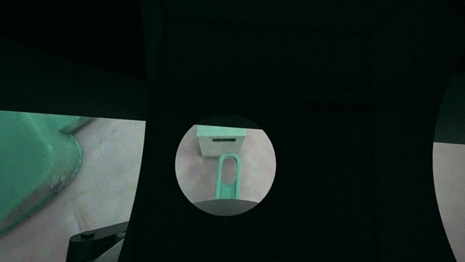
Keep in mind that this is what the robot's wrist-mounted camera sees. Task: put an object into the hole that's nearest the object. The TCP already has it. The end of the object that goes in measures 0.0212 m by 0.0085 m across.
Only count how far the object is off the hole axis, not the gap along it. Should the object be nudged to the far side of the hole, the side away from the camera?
No

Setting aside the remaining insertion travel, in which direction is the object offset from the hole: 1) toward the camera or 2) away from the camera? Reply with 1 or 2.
2

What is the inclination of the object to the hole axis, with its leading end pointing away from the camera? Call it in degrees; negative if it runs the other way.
0

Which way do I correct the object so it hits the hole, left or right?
left

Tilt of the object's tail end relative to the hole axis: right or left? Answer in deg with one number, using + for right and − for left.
-6

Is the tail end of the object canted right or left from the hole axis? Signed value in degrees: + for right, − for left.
-6

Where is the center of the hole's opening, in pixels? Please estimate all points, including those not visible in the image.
(224, 140)

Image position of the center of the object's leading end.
(230, 153)

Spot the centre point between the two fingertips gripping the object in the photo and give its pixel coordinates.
(225, 218)

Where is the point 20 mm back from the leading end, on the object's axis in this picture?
(228, 174)

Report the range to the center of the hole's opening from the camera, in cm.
18.4 cm

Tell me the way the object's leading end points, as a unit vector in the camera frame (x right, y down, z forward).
[0.06, -0.93, 0.35]

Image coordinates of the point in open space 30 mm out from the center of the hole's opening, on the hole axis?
(224, 172)

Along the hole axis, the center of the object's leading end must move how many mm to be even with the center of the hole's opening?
10.1 mm

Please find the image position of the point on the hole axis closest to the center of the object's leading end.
(224, 150)
